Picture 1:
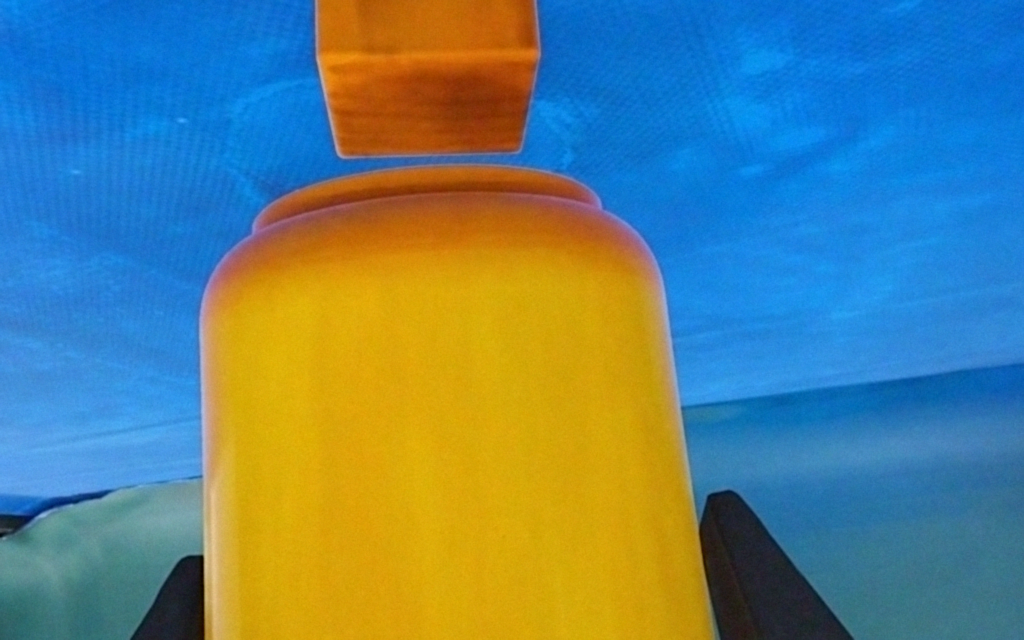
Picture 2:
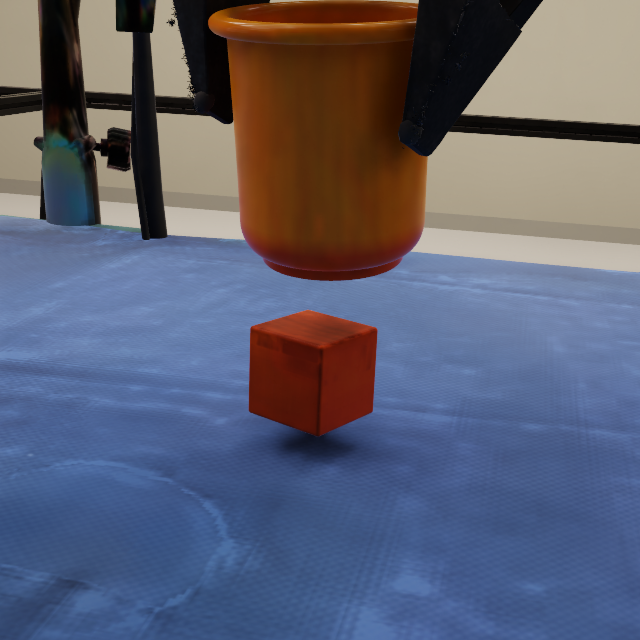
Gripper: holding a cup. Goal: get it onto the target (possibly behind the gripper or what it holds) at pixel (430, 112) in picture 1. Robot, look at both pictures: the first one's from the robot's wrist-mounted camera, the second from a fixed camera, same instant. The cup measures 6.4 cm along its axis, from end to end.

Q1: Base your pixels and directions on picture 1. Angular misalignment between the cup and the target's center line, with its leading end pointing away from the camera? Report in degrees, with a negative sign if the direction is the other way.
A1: -7
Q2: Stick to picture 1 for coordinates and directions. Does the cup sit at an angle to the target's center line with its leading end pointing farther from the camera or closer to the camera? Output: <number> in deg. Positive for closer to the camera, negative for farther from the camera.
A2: 7
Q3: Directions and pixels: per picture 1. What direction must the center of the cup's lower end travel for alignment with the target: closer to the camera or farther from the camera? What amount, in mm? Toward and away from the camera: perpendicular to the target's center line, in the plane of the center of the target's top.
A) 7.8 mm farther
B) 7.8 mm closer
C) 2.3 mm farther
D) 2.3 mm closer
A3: A
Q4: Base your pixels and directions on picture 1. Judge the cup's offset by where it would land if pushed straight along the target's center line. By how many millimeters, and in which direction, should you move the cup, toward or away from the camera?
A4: 7.8 mm away from the camera
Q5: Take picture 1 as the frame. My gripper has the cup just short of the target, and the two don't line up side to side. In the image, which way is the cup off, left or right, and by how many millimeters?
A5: Left, 0.8 mm
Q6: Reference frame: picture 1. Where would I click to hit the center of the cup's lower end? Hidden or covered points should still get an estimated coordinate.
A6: x=430, y=221
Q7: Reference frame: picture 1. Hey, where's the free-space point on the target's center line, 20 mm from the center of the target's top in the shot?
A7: x=438, y=262
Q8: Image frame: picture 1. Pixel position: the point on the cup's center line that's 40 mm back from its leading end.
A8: x=459, y=591
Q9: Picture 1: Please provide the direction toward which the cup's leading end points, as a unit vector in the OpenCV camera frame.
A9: [-0.09, -0.98, 0.16]
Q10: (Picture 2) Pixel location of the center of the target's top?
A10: x=314, y=326
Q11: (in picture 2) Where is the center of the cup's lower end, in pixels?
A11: x=332, y=256
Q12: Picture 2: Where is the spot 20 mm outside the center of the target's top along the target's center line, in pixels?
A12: x=317, y=254
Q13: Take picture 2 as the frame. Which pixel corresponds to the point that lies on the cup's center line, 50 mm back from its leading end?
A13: x=331, y=68
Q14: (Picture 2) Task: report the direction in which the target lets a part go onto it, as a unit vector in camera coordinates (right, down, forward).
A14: [-0.04, 0.96, 0.28]
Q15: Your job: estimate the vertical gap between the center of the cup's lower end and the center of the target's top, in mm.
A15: 18.0 mm
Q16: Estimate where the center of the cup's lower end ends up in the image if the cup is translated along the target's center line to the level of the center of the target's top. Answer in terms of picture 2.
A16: x=329, y=320
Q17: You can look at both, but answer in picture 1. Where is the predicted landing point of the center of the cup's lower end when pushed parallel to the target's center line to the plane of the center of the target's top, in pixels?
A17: x=422, y=79
